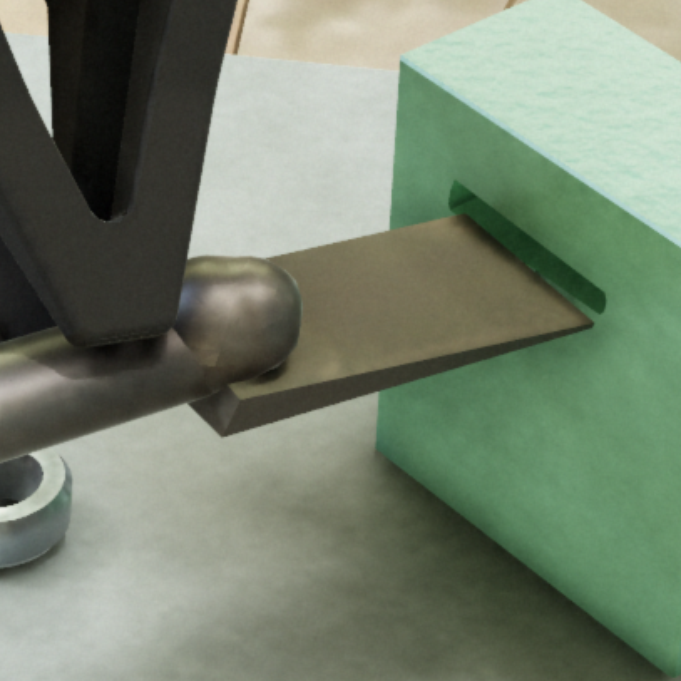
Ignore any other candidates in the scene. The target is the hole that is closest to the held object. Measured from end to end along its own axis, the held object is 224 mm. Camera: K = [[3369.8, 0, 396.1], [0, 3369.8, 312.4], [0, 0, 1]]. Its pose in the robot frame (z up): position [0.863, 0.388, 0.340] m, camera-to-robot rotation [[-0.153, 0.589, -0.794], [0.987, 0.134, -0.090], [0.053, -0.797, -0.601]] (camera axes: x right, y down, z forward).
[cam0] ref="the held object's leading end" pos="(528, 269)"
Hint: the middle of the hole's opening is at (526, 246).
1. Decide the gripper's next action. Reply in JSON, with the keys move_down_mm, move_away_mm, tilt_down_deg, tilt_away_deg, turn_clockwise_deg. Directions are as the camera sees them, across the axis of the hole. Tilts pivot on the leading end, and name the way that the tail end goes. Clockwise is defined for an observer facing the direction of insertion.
{"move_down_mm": -3.1, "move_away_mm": 2.4, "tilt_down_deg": 8, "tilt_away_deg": 0, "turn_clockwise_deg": 0}

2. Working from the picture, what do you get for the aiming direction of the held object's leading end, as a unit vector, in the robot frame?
[-0.70, 0.71, -0.10]

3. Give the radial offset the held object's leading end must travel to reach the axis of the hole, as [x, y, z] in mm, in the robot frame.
[-2.5, -3.0, 0.4]

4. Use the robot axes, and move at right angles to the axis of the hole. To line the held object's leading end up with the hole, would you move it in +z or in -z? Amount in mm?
+z, 0.4 mm

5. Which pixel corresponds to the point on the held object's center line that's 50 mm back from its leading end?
(238, 353)

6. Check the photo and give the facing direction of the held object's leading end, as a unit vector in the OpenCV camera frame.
[0.80, -0.24, 0.55]

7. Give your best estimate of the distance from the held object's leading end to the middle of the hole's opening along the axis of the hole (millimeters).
3.2 mm

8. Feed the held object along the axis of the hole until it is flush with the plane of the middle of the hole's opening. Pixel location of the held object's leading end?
(544, 261)
